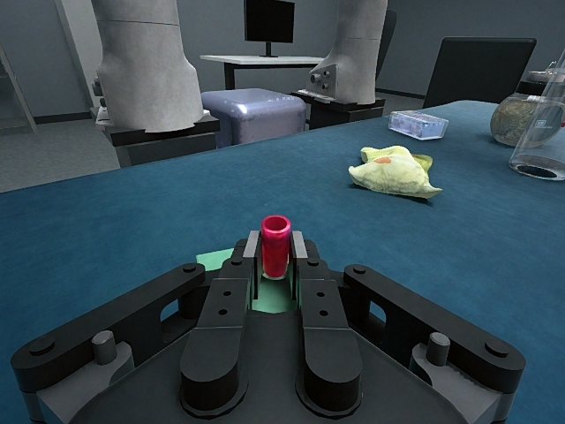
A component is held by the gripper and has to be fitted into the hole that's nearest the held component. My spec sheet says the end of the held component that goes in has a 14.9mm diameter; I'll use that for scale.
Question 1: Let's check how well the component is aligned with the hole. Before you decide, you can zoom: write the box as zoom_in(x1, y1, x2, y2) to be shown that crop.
zoom_in(200, 220, 320, 340)
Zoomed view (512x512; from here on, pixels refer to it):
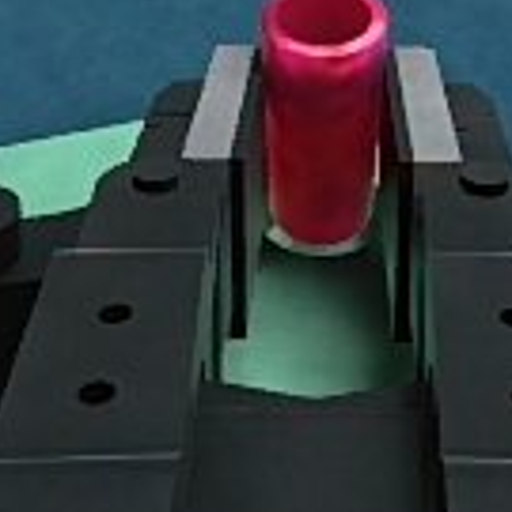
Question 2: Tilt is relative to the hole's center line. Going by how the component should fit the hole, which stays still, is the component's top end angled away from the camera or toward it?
The top end is angled 4 degrees toward the camera.
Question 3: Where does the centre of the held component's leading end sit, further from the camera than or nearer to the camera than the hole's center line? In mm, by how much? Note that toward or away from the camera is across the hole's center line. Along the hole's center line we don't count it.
nearer, 2.8 mm
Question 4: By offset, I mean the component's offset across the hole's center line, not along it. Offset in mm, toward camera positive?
2.8 mm
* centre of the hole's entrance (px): (321, 207)
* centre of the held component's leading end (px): (321, 210)
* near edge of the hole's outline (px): (319, 255)
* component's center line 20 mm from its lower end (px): (322, 107)
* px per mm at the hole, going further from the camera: 4.8
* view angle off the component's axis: 43°
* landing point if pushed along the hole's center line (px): (321, 220)
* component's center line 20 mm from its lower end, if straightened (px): (325, 101)
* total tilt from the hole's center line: 4°
